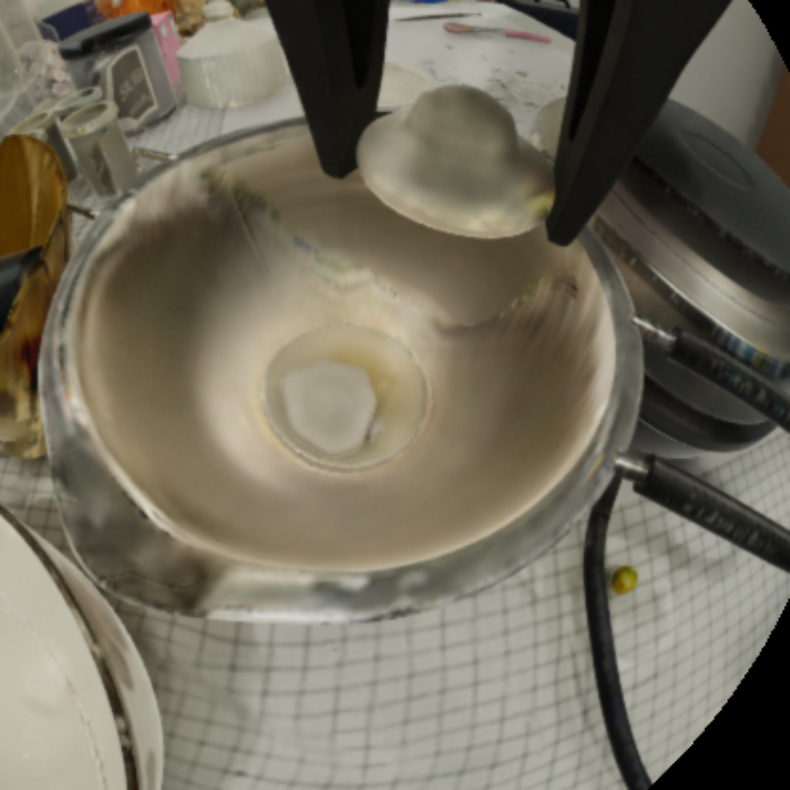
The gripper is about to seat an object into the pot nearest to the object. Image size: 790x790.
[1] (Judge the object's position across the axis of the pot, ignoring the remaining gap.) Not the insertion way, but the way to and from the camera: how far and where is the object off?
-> 7 mm too far from the camera

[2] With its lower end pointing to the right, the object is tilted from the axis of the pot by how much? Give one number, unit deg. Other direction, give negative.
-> -1.8

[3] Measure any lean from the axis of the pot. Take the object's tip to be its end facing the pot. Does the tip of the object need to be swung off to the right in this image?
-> Yes.

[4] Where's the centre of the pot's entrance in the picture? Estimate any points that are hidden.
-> [340, 256]

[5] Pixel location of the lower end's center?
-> [455, 179]

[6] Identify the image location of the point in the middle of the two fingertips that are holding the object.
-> [448, 196]

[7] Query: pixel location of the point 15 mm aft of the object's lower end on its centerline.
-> [466, 102]

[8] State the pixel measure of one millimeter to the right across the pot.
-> 5.1

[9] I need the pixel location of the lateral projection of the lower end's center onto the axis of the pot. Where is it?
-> [337, 189]

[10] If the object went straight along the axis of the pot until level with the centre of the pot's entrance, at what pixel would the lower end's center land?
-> [444, 244]

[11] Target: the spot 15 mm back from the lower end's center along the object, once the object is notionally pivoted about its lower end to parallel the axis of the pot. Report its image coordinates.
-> [463, 102]
